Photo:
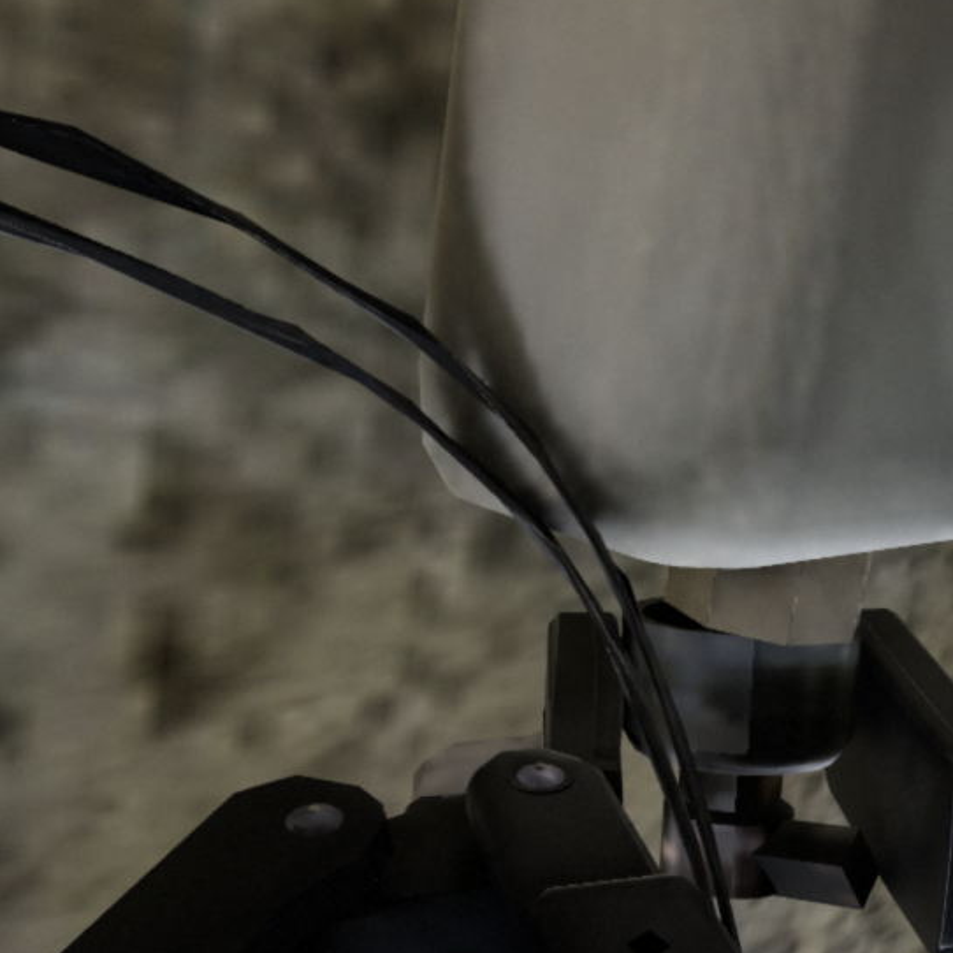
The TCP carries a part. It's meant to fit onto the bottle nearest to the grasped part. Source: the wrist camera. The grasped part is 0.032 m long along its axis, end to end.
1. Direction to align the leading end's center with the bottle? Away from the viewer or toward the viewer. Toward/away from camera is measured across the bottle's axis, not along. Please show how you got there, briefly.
Leading end at (740,609), bottle at (762,610)
Gap along the axis ≈ 3.9 mm
Pushed straight on, it lands at (747,575)
Its miss has a component of 31.8 px away from the viewer
Scale that way ≈ 2.76 px/mm
Offset = 31.8 / 2.76 = 11.5 mm
=> Toward

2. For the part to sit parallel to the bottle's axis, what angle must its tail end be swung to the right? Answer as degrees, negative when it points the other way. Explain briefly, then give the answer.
Leading end at (740,609)
20 mm back along its center line: (729,786)
If it were straight, that would be at (709,777)
The difference has a component of 20.7 px to the right
At about 9.17 px/mm, that's 20.7 / 9.17 = 2.3 mm
Its tail end leans asin(2.3 / 20) = 7° that way, so its leading end points to the left
=> -7

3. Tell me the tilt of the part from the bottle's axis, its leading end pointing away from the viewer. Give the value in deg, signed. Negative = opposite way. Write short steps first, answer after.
Leading end at (740,609)
20 mm back along its center line: (729,786)
If it were straight, that would be at (709,777)
The difference has a component of 6.7 px toward the viewer
At about 3.7 px/mm, that's 6.7 / 3.7 = 1.8 mm
Its tail end leans asin(1.8 / 20) = 5° that way, so its leading end points away from the viewer
=> 5

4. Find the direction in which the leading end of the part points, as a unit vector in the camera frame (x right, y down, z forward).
[0.04, -0.99, -0.16]

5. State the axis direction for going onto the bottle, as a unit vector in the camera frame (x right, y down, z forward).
[0.13, -0.95, -0.27]
